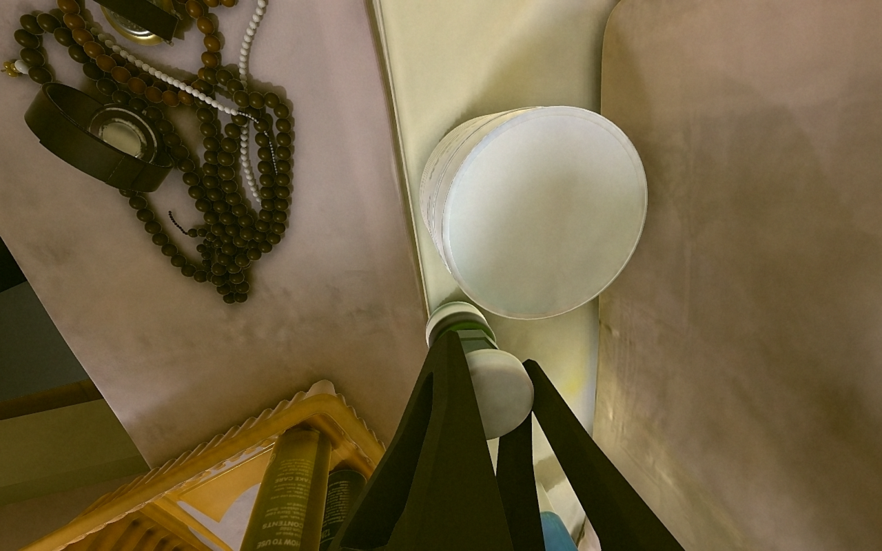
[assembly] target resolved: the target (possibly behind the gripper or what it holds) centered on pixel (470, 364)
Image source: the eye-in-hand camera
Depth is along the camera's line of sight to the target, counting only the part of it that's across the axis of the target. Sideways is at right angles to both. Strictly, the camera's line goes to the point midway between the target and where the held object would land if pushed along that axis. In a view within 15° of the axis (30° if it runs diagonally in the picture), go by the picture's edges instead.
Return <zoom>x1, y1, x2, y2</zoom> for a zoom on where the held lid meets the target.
<zoom>350, 270, 550, 470</zoom>
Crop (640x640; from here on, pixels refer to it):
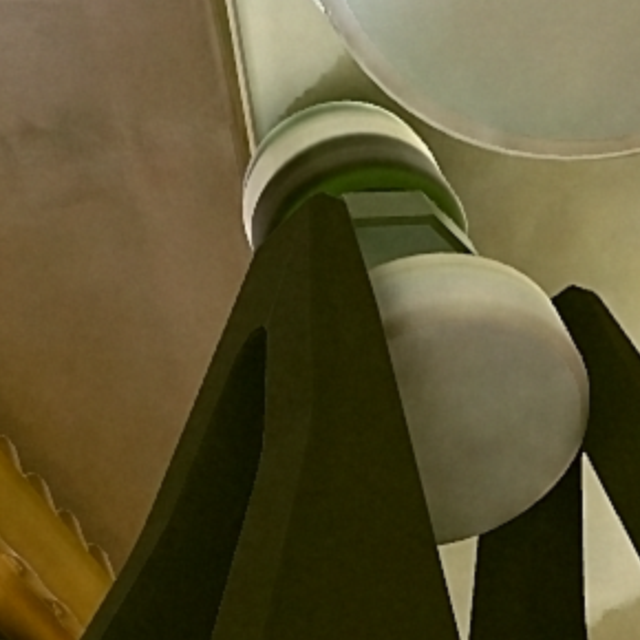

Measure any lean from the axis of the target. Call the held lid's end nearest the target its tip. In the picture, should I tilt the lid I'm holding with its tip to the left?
Yes

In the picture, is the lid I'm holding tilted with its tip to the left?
No

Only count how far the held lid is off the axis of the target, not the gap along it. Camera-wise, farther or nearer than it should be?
Nearer

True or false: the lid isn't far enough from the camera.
True

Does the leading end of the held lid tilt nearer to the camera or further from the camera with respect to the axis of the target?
nearer

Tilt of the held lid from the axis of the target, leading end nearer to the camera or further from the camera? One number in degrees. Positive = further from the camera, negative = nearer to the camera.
-2
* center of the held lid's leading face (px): (419, 375)
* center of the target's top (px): (384, 301)
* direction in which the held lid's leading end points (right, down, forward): [-0.16, -0.41, 0.90]
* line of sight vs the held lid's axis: 44°
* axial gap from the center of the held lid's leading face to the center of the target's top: 23 mm
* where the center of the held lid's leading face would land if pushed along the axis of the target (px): (367, 255)
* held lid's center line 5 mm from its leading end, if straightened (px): (433, 407)
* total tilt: 3°
